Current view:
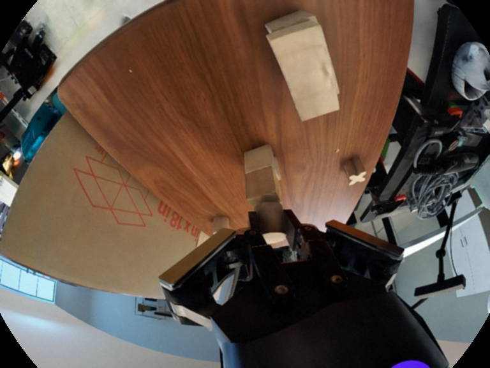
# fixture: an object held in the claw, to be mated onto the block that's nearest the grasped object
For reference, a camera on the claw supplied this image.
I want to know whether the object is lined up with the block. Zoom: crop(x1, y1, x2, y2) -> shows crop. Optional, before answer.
crop(210, 160, 310, 260)
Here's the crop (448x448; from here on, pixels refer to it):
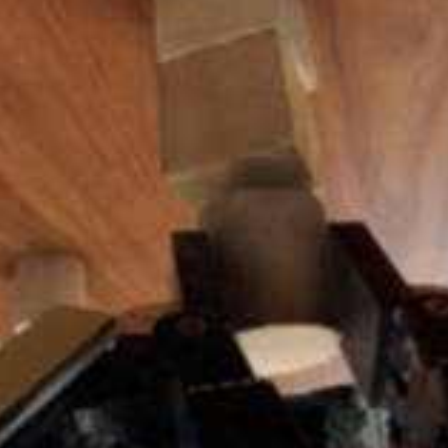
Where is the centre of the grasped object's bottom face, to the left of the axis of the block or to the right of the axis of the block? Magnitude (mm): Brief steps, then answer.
Leading end at (259, 219), block at (248, 192)
Gap along the axis ≈ 5.6 mm
Pushed straight on, it lands at (257, 196)
Its miss has a component of 8.3 px to the right
Scale that way ≈ 4.65 px/mm
Offset = 8.3 / 4.65 = 1.8 mm
=> Right, 1.8 mm
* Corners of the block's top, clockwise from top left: (159, 178), (295, 143), (328, 204), (208, 232)
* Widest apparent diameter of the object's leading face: 133 px
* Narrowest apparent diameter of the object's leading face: 64 px
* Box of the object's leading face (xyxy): [193, 184, 325, 250]
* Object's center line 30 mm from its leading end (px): (275, 351)
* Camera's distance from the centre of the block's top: 18.3 cm
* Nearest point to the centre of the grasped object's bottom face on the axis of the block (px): (250, 215)
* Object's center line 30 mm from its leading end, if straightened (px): (275, 354)
